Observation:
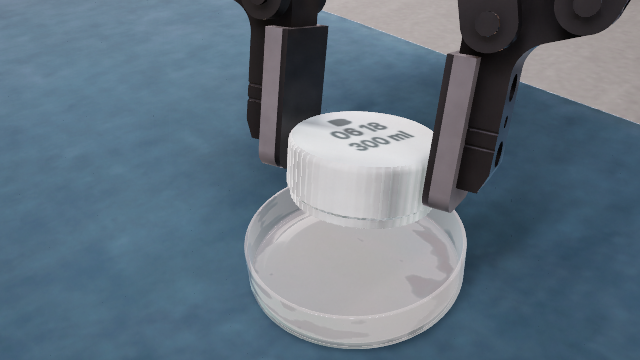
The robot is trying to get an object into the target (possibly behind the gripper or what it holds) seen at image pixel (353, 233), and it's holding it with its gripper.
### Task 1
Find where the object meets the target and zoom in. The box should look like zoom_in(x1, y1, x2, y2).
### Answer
zoom_in(170, 0, 530, 360)
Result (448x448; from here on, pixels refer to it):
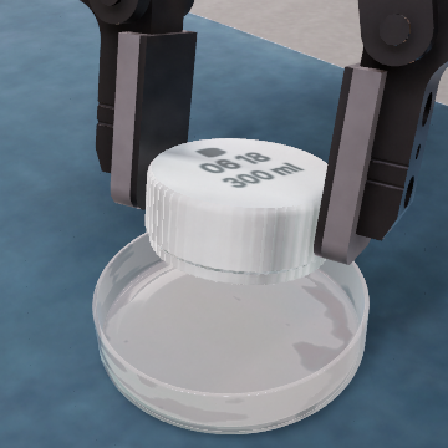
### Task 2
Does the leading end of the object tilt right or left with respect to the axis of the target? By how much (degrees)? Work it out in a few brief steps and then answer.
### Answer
Leading end at (238, 241)
10 mm back along its center line: (241, 199)
If it were straight, that would be at (237, 204)
The difference has a component of 4.6 px right
At about 4.73 px/mm, that's 4.6 / 4.73 = 1.0 mm
Its tail end leans asin(1.0 / 10) = 6° that way, so its leading end points left
So: Left, 6°
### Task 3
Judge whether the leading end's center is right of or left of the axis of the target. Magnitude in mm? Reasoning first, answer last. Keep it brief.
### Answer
Leading end at (238, 241), target at (228, 290)
Gap along the axis ≈ 8.6 mm
Pushed straight in, it lands at (239, 271)
Its miss has a component of 10.9 px right
Scale that way ≈ 4.5 px/mm
Offset = 10.9 / 4.5 = 2.4 mm
So: Right, 2.4 mm
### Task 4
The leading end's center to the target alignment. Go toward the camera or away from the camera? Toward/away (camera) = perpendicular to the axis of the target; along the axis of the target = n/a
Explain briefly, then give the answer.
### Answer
Leading end at (238, 241), target at (228, 290)
Gap along the axis ≈ 8.6 mm
Pushed straight in, it lands at (239, 271)
Its miss has a component of 18.5 px away from the camera
Scale that way ≈ 2.93 px/mm
Offset = 18.5 / 2.93 = 6.3 mm
So: Toward
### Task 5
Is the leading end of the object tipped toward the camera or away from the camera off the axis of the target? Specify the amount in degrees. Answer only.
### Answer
Toward, 11°
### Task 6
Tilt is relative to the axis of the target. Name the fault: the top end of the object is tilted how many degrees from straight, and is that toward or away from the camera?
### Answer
11 degrees away from the camera
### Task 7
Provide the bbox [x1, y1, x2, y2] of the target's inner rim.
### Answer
[96, 214, 364, 392]
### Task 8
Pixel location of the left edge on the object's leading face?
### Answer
(149, 236)
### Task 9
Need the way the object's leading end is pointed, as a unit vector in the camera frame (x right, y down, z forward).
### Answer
[-0.04, 0.91, 0.42]
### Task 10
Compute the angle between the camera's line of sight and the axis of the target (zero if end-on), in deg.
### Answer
49°
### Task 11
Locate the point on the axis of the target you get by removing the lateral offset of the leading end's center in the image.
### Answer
(227, 260)
